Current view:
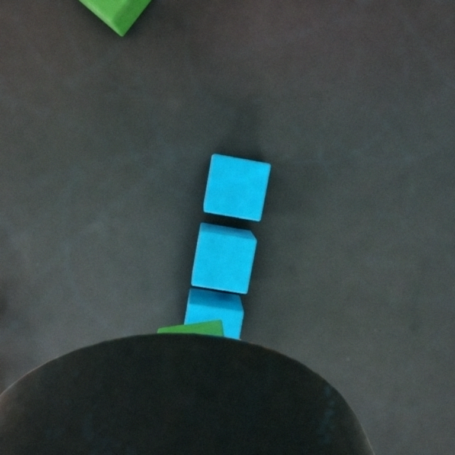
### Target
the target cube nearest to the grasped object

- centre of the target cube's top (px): (211, 333)
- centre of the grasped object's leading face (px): (194, 353)
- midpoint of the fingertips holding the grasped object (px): (194, 354)
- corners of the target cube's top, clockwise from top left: (188, 302), (244, 311), (234, 364), (179, 356)
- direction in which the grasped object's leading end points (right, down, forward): [-0.05, -0.13, 0.99]
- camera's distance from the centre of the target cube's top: 25.2 cm
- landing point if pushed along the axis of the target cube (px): (195, 329)

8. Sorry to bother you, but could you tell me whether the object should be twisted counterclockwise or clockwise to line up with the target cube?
Clockwise

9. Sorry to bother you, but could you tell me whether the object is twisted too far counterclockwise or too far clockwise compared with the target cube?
Counterclockwise

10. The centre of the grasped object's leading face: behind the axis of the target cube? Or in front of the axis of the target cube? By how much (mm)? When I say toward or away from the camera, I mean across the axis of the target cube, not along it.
in front, 3 mm

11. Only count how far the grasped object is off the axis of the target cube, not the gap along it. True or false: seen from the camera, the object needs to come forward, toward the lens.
False
